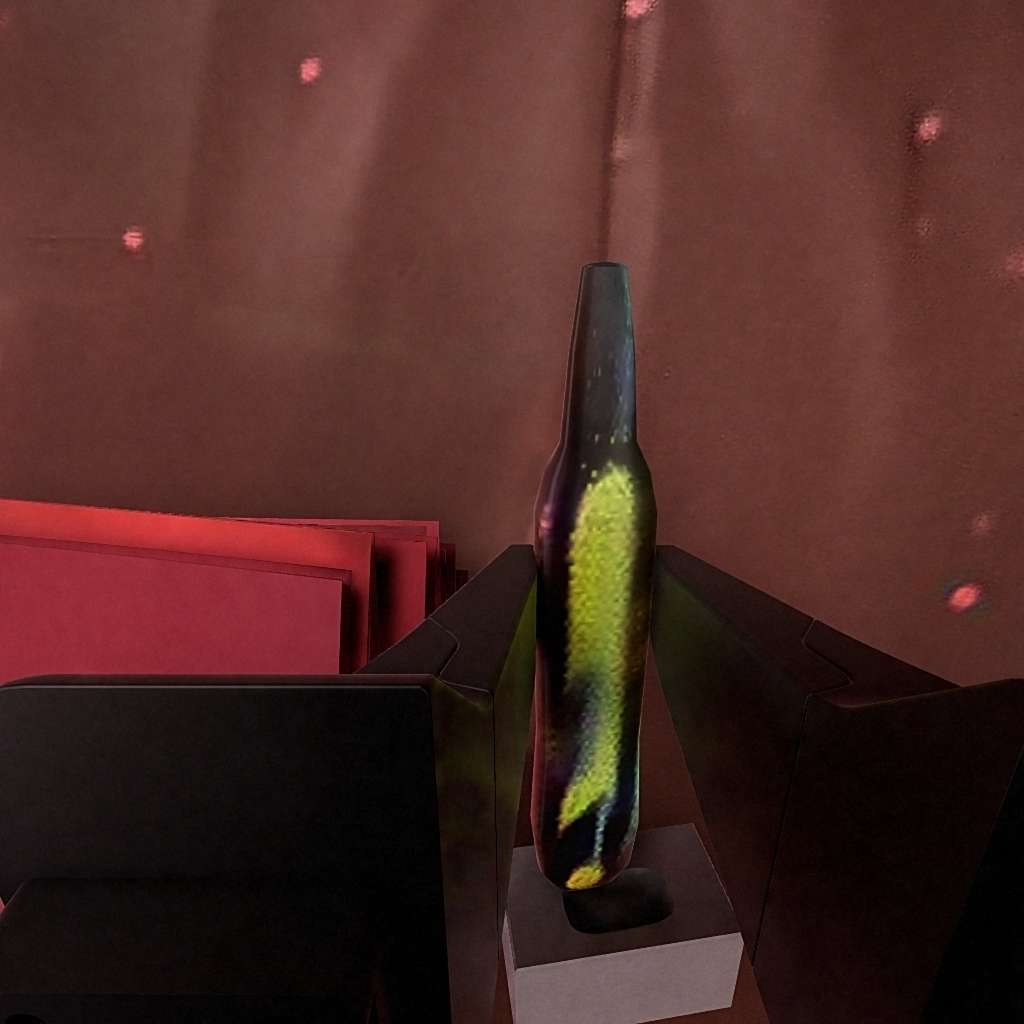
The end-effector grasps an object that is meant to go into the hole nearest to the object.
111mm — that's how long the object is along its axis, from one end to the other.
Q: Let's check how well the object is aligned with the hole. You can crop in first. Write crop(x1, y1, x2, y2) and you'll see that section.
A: crop(350, 494, 880, 1024)
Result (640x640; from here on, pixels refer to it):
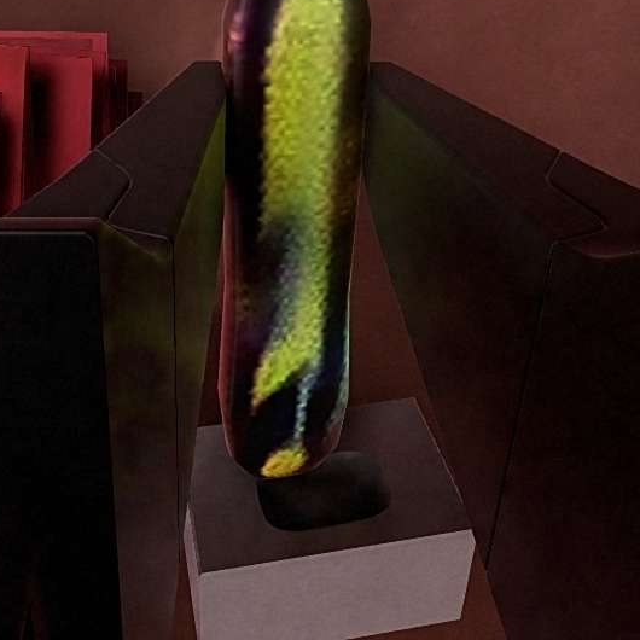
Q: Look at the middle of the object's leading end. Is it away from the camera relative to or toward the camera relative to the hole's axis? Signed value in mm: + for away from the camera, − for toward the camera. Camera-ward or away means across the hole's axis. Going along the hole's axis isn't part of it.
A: +0.2
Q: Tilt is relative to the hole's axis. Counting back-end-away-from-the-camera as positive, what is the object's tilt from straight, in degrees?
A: 4 degrees
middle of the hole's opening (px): (323, 489)
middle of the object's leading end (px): (279, 466)
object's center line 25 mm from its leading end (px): (284, 341)
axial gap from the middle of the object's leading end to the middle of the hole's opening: 3.7 mm
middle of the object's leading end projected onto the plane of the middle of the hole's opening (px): (279, 481)
